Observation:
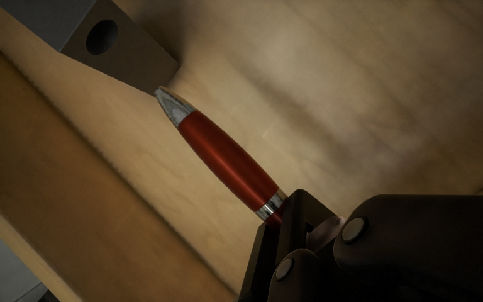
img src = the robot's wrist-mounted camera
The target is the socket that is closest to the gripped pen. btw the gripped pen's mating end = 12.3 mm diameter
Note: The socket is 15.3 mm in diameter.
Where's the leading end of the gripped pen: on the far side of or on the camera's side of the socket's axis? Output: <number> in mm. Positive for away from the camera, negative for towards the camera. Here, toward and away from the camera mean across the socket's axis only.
-8.0
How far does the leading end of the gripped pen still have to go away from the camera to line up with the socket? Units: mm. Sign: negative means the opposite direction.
8.0
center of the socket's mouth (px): (102, 37)
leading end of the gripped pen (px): (158, 89)
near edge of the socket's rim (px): (91, 28)
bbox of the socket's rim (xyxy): [86, 19, 117, 54]
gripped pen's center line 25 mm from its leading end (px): (207, 141)
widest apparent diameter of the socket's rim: 40 px
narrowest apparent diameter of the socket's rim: 26 px
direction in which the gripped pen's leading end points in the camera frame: [-0.70, -0.71, 0.08]
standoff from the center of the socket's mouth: 32.9 mm
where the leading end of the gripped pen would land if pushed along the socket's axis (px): (86, 34)
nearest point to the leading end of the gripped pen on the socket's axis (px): (169, 89)
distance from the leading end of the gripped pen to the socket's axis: 8.5 mm
